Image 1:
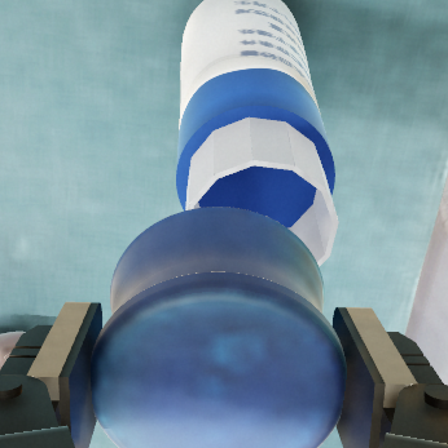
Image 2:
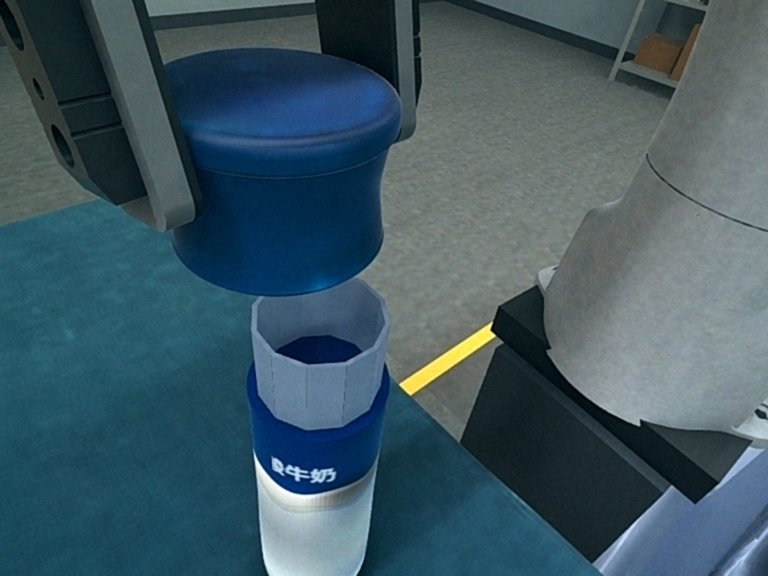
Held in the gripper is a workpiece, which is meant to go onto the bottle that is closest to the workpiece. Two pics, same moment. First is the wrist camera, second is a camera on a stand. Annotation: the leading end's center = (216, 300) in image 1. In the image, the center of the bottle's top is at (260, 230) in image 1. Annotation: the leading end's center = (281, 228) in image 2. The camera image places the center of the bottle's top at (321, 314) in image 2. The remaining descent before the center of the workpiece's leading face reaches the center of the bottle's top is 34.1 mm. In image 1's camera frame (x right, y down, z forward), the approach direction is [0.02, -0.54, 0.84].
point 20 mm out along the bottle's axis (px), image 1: (264, 272)
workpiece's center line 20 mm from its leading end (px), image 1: (217, 356)
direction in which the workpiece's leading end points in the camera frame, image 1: [0.02, -0.53, 0.85]
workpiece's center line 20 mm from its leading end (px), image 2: (277, 146)
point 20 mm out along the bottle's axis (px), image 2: (322, 260)
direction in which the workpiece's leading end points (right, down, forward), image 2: [-0.10, 0.75, 0.66]
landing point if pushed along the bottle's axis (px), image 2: (285, 330)
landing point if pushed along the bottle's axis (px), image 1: (216, 224)
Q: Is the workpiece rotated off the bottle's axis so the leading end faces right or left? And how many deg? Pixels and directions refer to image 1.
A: 0°
